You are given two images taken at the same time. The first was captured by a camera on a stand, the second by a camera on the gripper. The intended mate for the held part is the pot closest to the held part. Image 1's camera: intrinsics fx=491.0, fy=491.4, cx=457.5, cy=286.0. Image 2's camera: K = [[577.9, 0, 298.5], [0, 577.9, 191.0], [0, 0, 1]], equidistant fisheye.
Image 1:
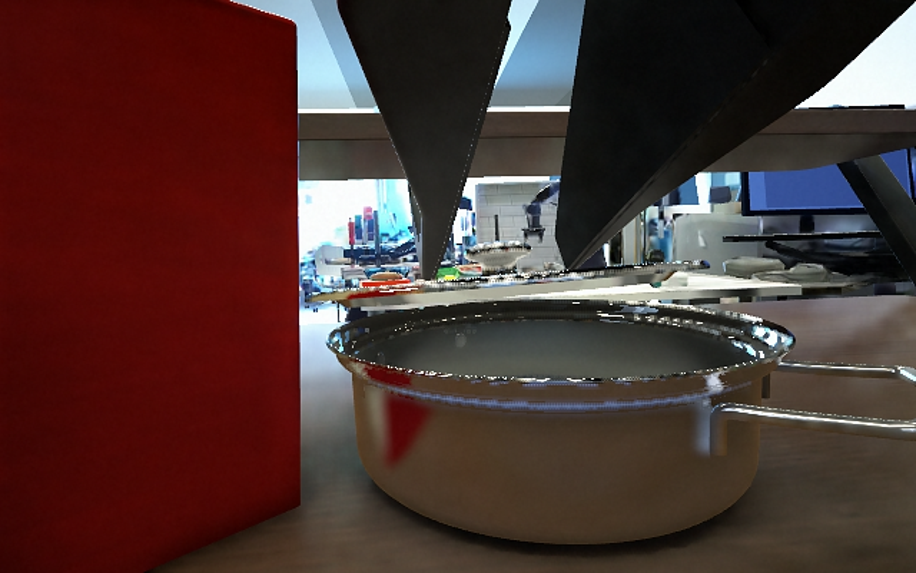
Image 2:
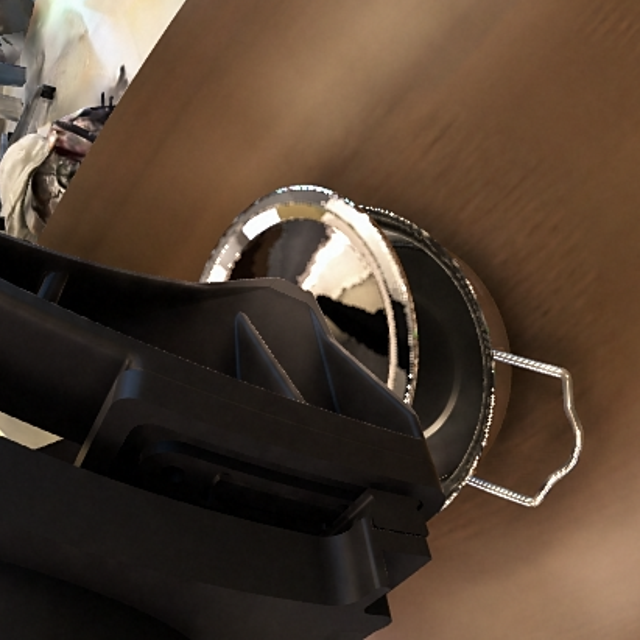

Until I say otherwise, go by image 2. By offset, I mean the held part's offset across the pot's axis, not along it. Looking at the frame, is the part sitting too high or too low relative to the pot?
Too high
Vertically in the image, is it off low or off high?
High
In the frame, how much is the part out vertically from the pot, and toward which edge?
8.7 mm, toward the top edge
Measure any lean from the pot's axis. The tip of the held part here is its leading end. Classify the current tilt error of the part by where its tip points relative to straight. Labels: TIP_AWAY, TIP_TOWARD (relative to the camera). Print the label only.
TIP_TOWARD
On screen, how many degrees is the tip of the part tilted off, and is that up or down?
3°, down
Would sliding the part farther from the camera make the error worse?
Yes
